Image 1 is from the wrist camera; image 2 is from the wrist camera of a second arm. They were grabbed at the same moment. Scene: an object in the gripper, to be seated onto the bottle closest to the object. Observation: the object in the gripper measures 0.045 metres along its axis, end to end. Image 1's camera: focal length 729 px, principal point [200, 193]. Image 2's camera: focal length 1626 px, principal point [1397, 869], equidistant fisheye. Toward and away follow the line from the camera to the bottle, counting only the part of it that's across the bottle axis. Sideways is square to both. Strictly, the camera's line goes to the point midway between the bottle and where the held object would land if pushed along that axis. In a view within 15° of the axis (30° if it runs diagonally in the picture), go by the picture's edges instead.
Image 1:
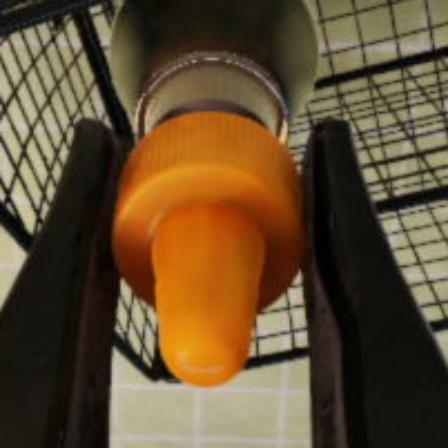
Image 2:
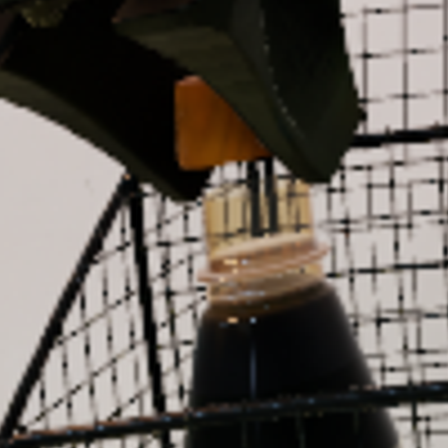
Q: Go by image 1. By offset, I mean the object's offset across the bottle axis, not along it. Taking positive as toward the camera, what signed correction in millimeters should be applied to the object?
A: +1.9 mm
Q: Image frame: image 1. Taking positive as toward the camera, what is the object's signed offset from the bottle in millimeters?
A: -1.9 mm
